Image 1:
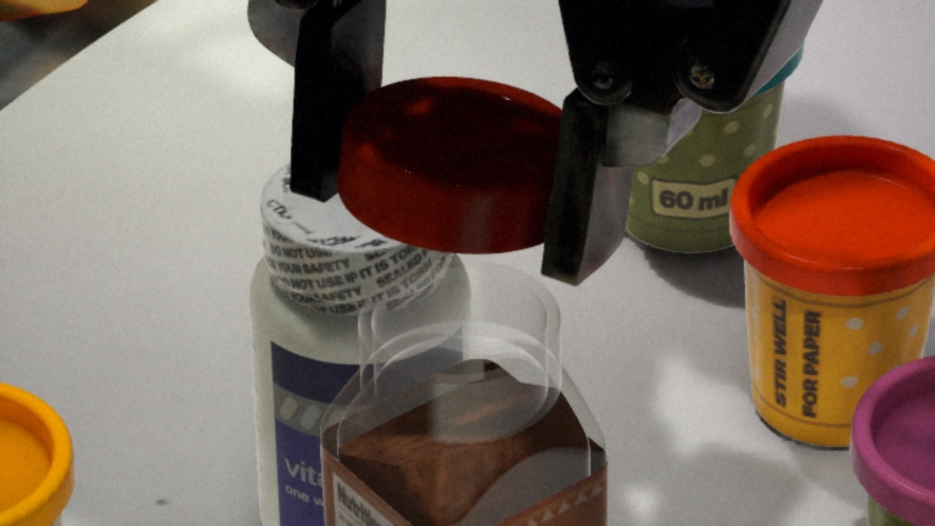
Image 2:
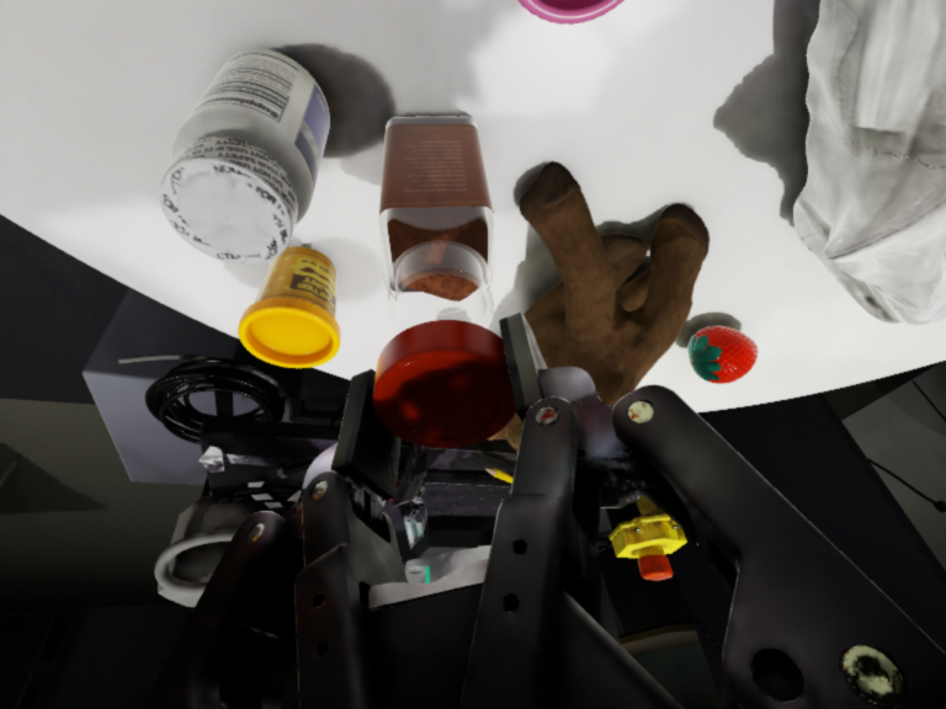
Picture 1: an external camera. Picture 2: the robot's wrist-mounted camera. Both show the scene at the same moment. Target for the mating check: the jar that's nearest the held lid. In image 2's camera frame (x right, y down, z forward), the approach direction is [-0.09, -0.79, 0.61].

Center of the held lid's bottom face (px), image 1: [458, 195]
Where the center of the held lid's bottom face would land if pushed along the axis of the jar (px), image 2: [442, 309]
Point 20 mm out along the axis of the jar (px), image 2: [444, 353]
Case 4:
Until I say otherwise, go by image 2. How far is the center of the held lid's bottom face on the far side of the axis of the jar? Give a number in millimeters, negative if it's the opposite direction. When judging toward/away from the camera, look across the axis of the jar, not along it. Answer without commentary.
-0.1
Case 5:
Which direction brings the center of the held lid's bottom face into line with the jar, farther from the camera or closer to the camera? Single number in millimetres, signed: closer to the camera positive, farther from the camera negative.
-0.1
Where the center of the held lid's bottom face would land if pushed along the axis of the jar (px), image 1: [461, 319]
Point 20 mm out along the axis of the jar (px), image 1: [457, 232]
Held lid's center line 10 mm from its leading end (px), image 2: [447, 397]
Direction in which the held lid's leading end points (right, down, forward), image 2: [-0.06, -0.67, 0.74]
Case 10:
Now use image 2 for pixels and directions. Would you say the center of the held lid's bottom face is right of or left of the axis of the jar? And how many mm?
Right, 0.4 mm
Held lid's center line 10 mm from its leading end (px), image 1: [463, 147]
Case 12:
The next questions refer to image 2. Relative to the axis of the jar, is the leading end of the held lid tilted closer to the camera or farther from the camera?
Farther
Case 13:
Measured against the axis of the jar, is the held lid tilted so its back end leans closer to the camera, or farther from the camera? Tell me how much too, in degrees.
Closer, 10°
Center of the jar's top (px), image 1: [459, 318]
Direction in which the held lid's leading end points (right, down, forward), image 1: [-0.09, 0.87, 0.49]
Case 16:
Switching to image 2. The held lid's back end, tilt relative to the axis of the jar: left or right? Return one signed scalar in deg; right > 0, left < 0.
-2
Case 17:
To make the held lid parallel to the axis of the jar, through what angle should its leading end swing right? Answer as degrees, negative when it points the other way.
-2
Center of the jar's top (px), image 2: [441, 309]
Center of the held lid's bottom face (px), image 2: [446, 373]
